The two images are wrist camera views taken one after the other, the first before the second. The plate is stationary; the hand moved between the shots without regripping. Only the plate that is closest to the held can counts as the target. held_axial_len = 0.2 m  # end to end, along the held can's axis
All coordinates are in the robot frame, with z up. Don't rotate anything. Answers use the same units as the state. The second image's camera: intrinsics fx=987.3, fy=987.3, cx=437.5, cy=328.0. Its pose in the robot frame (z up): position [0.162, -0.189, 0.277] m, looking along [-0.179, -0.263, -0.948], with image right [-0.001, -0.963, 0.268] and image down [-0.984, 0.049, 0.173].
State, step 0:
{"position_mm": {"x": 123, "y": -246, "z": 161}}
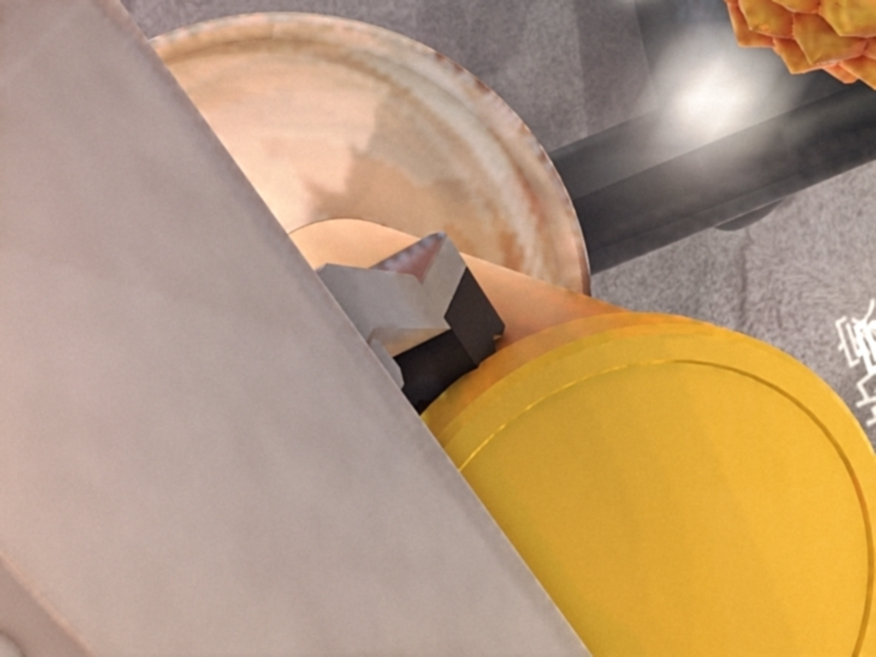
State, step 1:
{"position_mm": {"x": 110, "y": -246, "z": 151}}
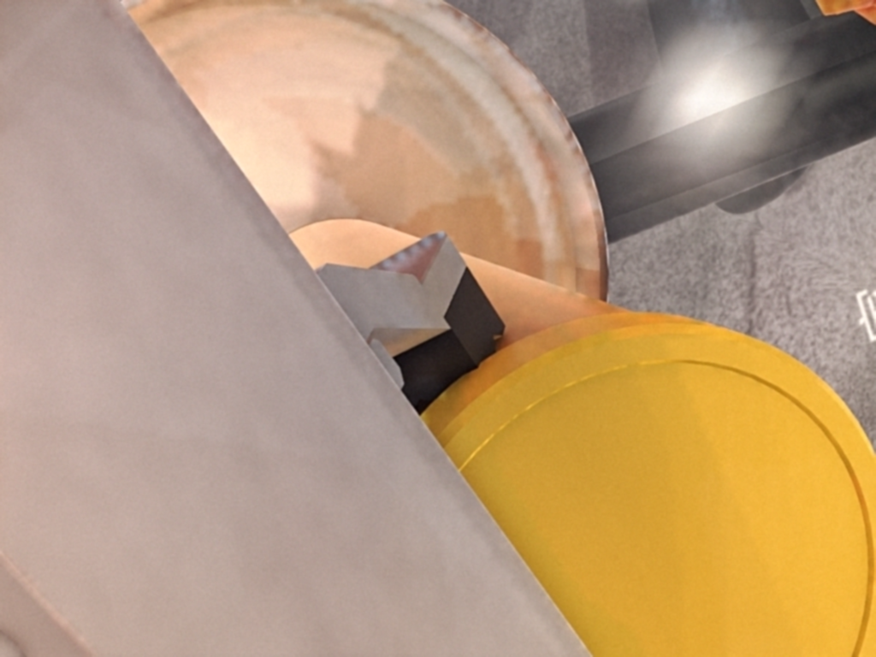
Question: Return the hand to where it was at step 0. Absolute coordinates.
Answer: {"x": 123, "y": -246, "z": 161}
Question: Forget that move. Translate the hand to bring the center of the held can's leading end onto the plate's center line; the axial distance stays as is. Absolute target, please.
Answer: {"x": 120, "y": -236, "z": 151}
